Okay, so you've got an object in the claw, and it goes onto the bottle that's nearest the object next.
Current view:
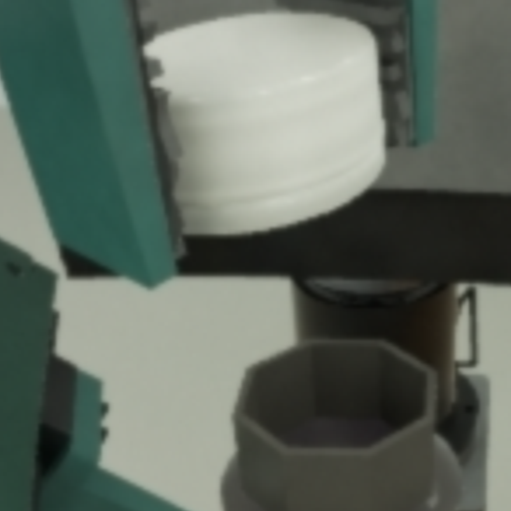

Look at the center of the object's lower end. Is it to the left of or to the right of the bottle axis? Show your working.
Lower end at (252, 173), bottle at (336, 390)
Gap along the axis ≈ 31.1 mm
Pushed straight on, it lands at (268, 357)
Its miss has a component of 65.2 px to the left
Scale that way ≈ 6.56 px/mm
Offset = 65.2 / 6.56 = 9.9 mm
Answer: left

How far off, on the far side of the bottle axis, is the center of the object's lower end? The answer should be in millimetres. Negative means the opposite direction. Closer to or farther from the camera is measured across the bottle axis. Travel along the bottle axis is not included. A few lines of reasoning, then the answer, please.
Lower end at (252, 173), bottle at (336, 390)
Gap along the axis ≈ 31.1 mm
Pushed straight on, it lands at (268, 357)
Its miss has a component of 40.0 px further from the camera
Scale that way ≈ 3.67 px/mm
Offset = 40.0 / 3.67 = 10.9 mm
Answer: 10.9
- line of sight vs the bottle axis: 55 degrees
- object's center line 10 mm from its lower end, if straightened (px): (247, 106)
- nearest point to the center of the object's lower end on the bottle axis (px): (327, 198)
